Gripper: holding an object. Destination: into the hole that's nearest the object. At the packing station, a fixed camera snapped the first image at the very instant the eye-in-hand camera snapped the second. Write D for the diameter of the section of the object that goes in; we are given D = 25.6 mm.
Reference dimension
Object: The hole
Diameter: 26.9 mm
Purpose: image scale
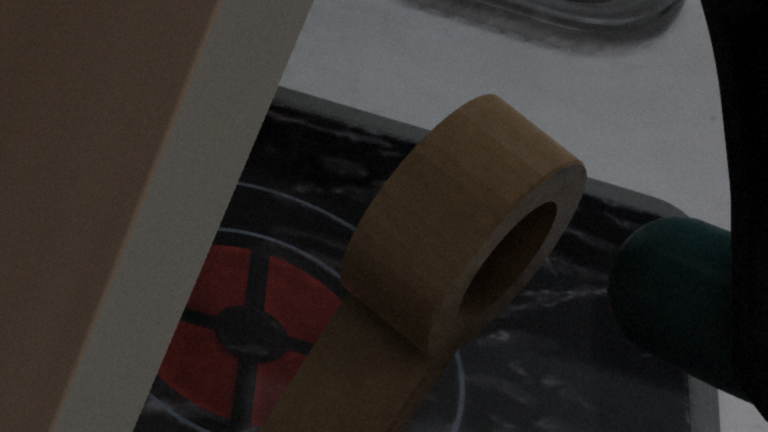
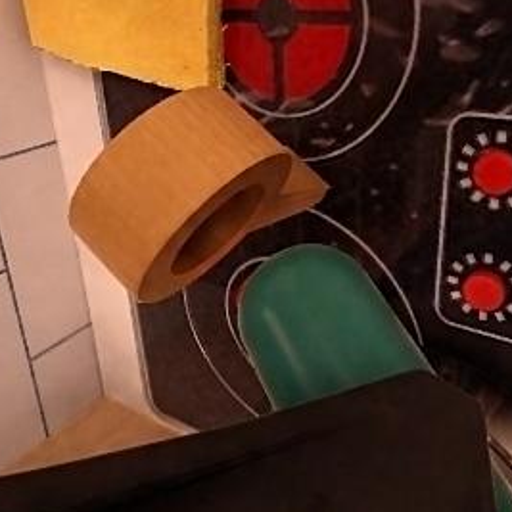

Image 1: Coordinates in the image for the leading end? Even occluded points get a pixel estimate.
x=620, y=263
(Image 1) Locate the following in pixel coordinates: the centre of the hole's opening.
x=508, y=261
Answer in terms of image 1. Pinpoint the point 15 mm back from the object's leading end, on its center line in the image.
x=692, y=294
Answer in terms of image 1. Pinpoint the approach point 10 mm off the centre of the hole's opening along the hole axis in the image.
x=550, y=295
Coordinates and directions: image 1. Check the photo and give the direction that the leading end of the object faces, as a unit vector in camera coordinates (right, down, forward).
[-0.81, -0.35, 0.47]
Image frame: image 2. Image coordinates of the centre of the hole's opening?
x=220, y=229
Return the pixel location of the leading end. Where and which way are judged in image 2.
x=276, y=260
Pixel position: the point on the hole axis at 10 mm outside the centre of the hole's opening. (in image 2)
x=252, y=262
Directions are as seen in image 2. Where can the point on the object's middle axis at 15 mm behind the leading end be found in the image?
x=317, y=328
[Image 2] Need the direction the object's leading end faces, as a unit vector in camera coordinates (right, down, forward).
[-0.51, -0.75, 0.42]
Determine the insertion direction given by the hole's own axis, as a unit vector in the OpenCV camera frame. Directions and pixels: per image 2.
[-0.71, -0.68, 0.18]
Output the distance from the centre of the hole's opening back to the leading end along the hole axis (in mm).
15
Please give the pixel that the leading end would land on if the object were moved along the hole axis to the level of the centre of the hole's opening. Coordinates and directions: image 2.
x=221, y=205
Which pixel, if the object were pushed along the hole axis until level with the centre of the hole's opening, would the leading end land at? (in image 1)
x=555, y=212
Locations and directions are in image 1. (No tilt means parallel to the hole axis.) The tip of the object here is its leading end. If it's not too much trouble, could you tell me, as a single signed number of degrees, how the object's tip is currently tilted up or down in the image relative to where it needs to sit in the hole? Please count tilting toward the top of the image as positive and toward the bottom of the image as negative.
-14.0°
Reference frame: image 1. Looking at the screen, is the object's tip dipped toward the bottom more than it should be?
Yes
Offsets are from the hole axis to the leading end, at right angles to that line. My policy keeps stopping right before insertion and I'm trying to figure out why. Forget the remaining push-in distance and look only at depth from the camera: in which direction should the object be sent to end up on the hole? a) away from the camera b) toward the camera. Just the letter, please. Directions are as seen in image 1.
b
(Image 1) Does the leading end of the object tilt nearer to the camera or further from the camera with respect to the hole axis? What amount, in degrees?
11.7° further
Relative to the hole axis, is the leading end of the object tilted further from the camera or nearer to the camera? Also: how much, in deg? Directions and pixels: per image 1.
11.7° further
